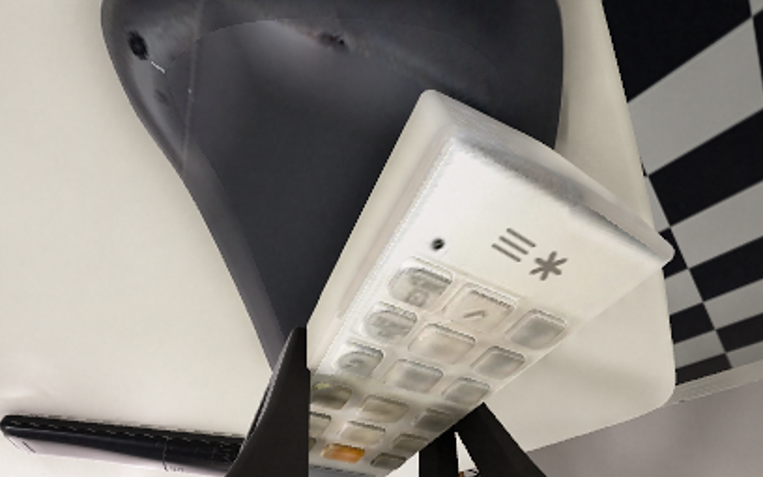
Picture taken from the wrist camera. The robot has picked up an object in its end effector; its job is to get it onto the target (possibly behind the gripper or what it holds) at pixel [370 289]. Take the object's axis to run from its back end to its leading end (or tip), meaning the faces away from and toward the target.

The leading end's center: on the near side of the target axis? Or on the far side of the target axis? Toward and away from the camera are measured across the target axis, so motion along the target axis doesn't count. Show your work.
Leading end at [370, 359], target at [370, 289]
Gap along the axis ≈ 5.9 mm
Pushed straight on, it lands at [370, 342]
Its miss has a component of 53.0 px to the far side
Scale that way ≈ 2.22 px/mm
Offset = 53.0 / 2.22 = 23.9 mm
Answer: Far side

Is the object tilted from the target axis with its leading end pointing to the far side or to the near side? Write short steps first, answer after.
If it were straight, the object would be seen about 57° from end-on
It's seen about 53° from end-on
Its back end leans 57 - 53 = 4° to the near side, so its leading end points to the far side
Answer: Far side

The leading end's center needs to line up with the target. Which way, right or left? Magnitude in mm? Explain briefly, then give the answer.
Leading end at [370, 359], target at [370, 289]
Gap along the axis ≈ 5.9 mm
Pushed straight on, it lands at [370, 342]
Its miss has a component of 1.2 px left
Scale that way ≈ 3.51 px/mm
Offset = 1.2 / 3.51 = 0.3 mm
Answer: Right, 0.3 mm

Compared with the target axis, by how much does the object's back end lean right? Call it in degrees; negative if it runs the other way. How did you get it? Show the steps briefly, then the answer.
Leading end at [370, 359]
20 mm back along its center line: [373, 421]
If it were straight, that would be at [371, 424]
The difference has a component of 1.8 px right
At about 3.85 px/mm, that's 1.8 / 3.85 = 0.5 mm
Its back end leans asin(0.5 / 20) = 1° that way, so its leading end points left
Answer: 1

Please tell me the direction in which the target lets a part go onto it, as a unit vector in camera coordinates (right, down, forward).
[0.00, -0.74, 0.67]
